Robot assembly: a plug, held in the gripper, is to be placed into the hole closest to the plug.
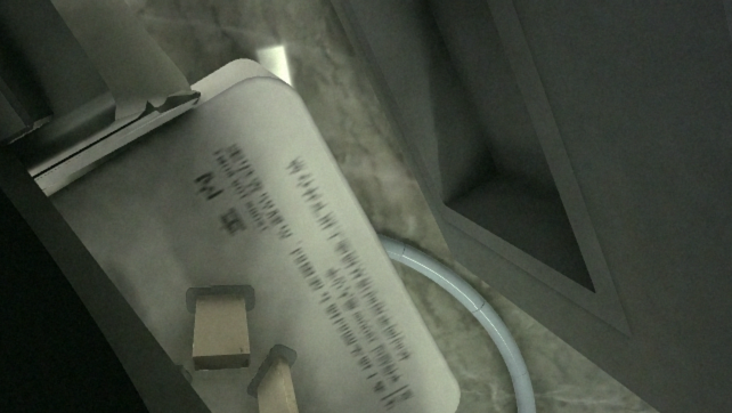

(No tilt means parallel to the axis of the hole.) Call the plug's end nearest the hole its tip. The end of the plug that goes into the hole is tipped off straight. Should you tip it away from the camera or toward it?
away
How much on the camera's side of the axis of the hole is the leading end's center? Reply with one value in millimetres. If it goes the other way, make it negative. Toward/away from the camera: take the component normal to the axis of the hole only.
7
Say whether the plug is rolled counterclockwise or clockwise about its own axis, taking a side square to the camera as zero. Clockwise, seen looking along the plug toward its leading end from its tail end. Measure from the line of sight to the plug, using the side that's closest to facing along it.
Clockwise
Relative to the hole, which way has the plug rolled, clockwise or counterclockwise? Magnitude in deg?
Counterclockwise, 2°
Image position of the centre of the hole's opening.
(449, 113)
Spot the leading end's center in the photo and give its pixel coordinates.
(346, 201)
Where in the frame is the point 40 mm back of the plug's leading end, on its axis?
(158, 311)
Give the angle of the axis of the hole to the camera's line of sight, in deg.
71°
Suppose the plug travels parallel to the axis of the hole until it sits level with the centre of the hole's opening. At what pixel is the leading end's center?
(472, 125)
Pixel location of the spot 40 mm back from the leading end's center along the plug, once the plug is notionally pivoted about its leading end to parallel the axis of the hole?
(156, 316)
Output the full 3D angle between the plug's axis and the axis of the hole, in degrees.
4°
